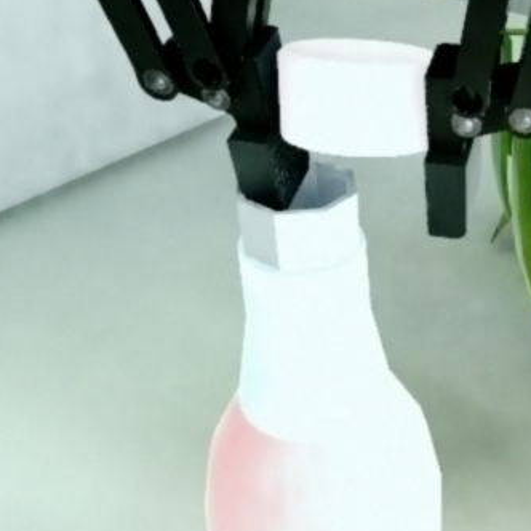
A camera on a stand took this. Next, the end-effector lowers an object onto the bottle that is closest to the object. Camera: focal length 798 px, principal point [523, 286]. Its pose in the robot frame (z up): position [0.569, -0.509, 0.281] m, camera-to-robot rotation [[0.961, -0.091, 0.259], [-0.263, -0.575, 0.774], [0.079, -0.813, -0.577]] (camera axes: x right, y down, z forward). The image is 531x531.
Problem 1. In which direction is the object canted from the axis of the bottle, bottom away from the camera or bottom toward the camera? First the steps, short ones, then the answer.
Bottom at [361, 135]
10 mm back along its center line: [361, 83]
If it were straight, that would be at [359, 85]
The difference has a component of 3.7 px away from the camera
At about 2.05 px/mm, that's 3.7 / 2.05 = 1.8 mm
Its upper end leans asin(1.8 / 10) = 10° that way, so its bottom points toward the camera
So: toward
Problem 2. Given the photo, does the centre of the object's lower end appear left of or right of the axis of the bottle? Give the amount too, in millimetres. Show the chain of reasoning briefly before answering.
Bottom at [361, 135], bottle at [296, 184]
Gap along the axis ≈ 11.6 mm
Pushed straight on, it lands at [363, 188]
Its miss has a component of 66.7 px right
Scale that way ≈ 5.09 px/mm
Offset = 66.7 / 5.09 = 13.1 mm
So: 13.1 mm right
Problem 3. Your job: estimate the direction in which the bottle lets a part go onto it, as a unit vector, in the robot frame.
[0.00, 0.00, -1.00]
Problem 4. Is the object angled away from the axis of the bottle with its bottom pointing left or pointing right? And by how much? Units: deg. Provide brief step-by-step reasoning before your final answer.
Bottom at [361, 135]
10 mm back along its center line: [361, 83]
If it were straight, that would be at [359, 85]
The difference has a component of 2.5 px right
At about 5.42 px/mm, that's 2.5 / 5.42 = 0.5 mm
Its upper end leans asin(0.5 / 10) = 3° that way, so its bottom points left
So: 3 deg left
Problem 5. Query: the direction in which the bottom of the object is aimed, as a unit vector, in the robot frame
[-0.05, -0.18, -0.98]
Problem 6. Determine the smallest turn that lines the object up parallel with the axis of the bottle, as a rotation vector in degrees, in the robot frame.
[10, -3, 0]
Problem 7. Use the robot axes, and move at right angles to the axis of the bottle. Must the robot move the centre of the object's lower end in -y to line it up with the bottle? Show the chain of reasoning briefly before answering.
Move right ≈ -13.1 mm, along [1.00, -0.04, 0.00]
Move away from the camera ≈ 2.4 mm, along [0.04, 1.00, 0.00]
y: -13.1 × -0.04 + 2.4 × 1.0 = 2.9 mm
So: no
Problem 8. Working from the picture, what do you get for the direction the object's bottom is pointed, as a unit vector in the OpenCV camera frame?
[-0.08, 0.91, 0.41]
